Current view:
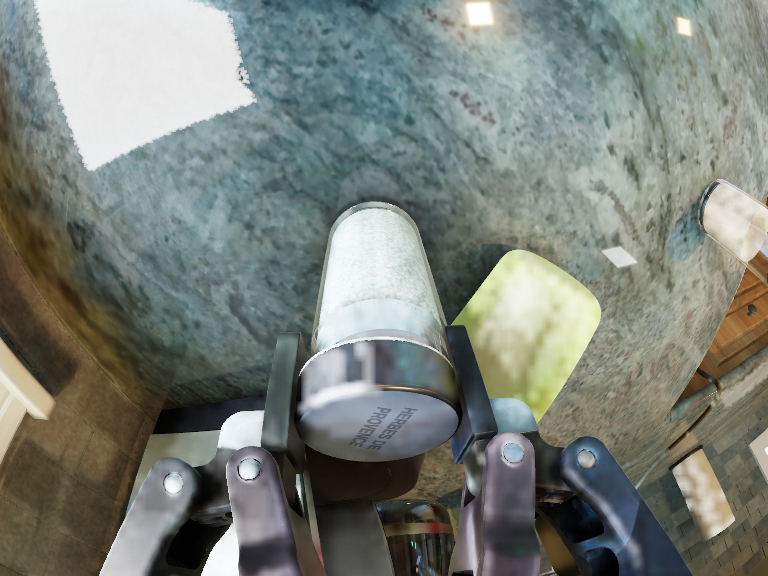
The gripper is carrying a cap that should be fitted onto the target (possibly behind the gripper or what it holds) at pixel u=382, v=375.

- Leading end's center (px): [376, 388]
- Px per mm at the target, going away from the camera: 2.1
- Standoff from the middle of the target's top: 4.3 mm
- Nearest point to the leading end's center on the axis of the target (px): [383, 387]
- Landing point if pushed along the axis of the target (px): [375, 376]
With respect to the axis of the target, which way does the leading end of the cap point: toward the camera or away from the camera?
Toward
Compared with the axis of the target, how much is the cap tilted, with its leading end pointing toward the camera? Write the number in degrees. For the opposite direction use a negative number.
3.4
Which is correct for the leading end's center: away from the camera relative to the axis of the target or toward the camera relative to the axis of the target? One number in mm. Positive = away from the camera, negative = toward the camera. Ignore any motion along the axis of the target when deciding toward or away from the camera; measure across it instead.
0.2
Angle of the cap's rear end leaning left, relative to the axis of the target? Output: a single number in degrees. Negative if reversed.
0.5
